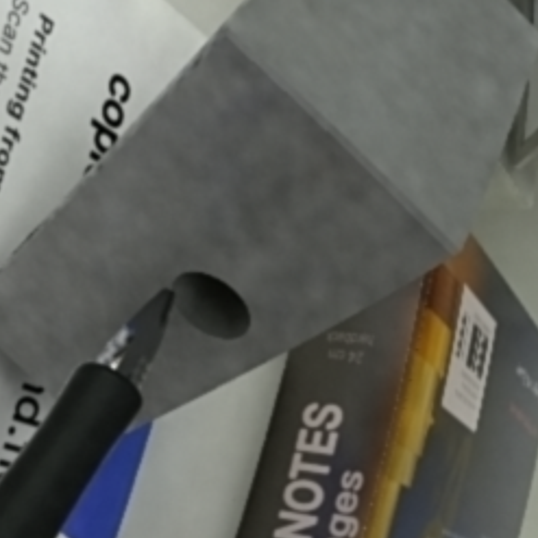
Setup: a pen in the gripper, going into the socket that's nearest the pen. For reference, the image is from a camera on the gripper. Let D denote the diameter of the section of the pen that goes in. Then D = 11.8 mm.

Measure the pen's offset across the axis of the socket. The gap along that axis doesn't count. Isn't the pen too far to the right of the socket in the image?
No
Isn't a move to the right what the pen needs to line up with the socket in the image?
Yes
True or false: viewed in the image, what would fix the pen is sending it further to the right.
True
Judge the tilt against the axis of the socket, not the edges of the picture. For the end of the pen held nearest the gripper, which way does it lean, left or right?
right
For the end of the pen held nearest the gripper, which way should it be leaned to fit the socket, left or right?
left
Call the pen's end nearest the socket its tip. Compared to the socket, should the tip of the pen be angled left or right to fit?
Right.
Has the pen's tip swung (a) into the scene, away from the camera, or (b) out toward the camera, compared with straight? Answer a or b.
b
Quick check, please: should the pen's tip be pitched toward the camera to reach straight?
No
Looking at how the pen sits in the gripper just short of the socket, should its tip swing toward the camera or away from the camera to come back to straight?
Its tip should swing 7° away from the camera.
